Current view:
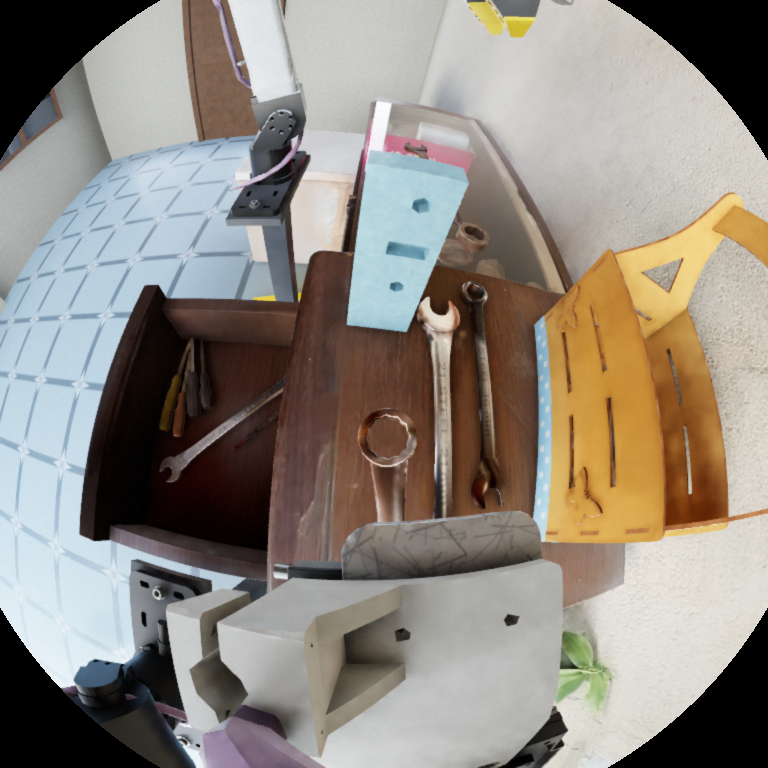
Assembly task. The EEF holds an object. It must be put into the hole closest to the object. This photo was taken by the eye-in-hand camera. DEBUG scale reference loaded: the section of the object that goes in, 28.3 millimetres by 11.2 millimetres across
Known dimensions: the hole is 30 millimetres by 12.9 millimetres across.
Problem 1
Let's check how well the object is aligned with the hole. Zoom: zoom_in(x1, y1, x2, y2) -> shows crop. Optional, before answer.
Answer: zoom_in(160, 140, 560, 540)
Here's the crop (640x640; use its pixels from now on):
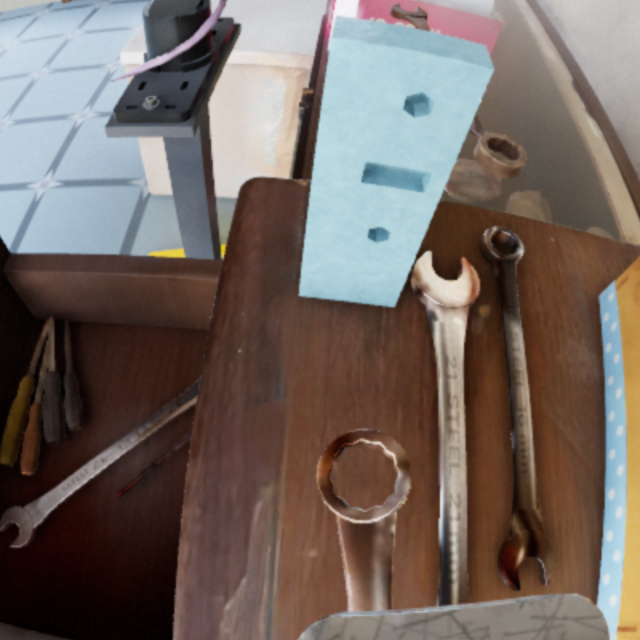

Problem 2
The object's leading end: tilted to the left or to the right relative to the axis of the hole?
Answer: Left

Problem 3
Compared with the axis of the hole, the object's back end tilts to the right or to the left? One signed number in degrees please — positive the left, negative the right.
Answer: -4

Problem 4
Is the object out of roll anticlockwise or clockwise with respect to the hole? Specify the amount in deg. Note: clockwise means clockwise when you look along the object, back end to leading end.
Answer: Anticlockwise, 15°

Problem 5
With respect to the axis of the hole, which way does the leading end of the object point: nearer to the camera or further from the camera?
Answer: Nearer

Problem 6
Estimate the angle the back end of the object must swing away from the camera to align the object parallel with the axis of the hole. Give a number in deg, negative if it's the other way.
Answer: -9

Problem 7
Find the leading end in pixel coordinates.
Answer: (362, 431)

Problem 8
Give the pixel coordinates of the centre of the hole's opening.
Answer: (396, 177)

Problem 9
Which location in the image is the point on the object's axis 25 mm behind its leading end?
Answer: (366, 508)

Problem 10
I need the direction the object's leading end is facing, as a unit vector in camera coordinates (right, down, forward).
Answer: [-0.04, -0.97, 0.25]

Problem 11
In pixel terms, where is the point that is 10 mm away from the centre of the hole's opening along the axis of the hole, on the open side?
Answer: (396, 192)

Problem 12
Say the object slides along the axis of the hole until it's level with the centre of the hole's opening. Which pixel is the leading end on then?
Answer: (372, 176)

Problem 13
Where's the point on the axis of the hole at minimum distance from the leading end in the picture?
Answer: (396, 432)

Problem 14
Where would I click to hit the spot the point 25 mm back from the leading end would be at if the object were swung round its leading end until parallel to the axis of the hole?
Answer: (360, 507)
